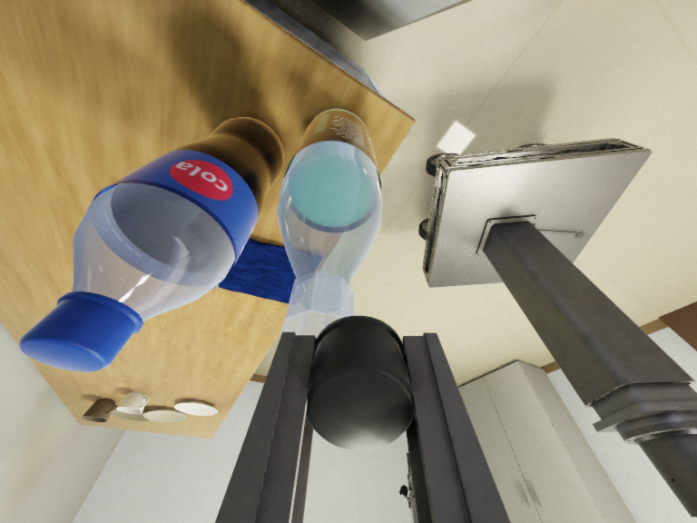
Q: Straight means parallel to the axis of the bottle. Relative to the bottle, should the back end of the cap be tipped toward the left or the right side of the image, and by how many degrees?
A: Toward the right side, 2 degrees
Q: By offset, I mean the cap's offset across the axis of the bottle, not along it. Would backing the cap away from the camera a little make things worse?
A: Yes
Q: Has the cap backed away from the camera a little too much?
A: Yes
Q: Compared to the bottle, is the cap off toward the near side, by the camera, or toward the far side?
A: Toward the far side, 1.7 mm.
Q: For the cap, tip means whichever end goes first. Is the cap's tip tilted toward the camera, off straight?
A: No.
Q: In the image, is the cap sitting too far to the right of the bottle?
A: Yes
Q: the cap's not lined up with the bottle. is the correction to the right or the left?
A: to the left
